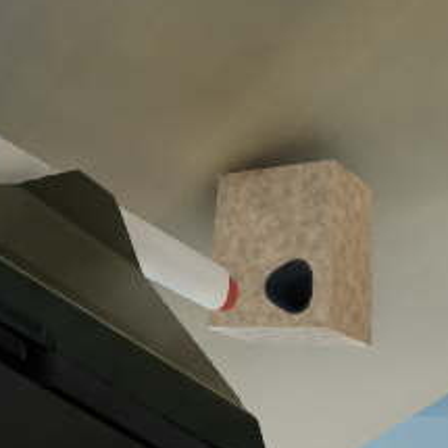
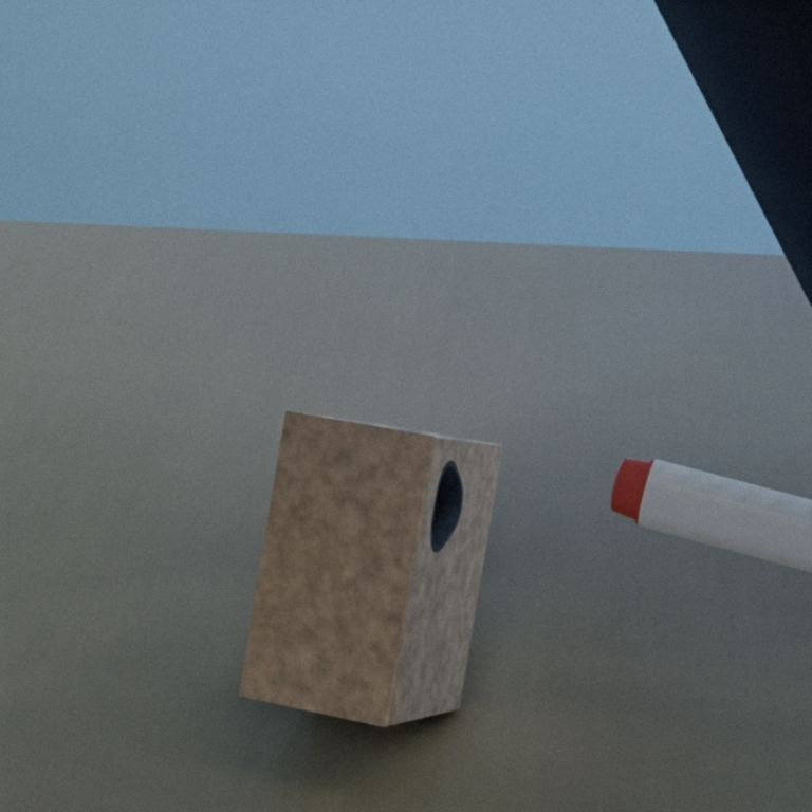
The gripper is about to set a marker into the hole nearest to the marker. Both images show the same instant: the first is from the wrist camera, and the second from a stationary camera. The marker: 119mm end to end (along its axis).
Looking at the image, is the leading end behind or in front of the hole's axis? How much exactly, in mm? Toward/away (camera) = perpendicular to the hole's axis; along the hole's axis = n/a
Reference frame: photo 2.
behind, 3.4 mm
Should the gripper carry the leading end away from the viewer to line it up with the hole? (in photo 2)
no
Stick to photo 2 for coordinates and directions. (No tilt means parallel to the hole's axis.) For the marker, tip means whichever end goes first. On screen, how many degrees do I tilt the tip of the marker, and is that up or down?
5.1°, down
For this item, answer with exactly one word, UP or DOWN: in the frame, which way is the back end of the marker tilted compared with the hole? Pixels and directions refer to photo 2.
DOWN
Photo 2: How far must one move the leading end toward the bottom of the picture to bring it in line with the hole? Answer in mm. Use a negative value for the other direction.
9.6
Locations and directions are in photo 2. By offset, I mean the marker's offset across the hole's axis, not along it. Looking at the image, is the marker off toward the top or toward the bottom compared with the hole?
It's off toward the top of the image.
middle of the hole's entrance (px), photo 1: (290, 286)
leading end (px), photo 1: (224, 295)
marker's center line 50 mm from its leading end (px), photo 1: (109, 231)
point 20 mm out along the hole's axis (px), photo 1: (256, 270)
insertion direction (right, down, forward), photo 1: [0.66, 0.36, 0.66]
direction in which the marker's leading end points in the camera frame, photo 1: [0.67, 0.44, 0.59]
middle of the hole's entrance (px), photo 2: (446, 506)
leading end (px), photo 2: (617, 483)
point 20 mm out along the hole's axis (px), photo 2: (549, 525)
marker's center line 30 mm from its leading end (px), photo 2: (777, 526)
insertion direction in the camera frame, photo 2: [-0.93, -0.16, 0.33]
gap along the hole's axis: 30.3 mm
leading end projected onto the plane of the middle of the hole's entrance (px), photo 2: (461, 456)
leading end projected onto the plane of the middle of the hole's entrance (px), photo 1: (278, 317)
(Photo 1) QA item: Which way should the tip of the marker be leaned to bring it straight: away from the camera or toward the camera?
The tip should be leaned 4.3° away from the camera.
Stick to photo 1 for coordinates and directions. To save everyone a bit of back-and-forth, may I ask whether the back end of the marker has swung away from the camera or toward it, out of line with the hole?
Away
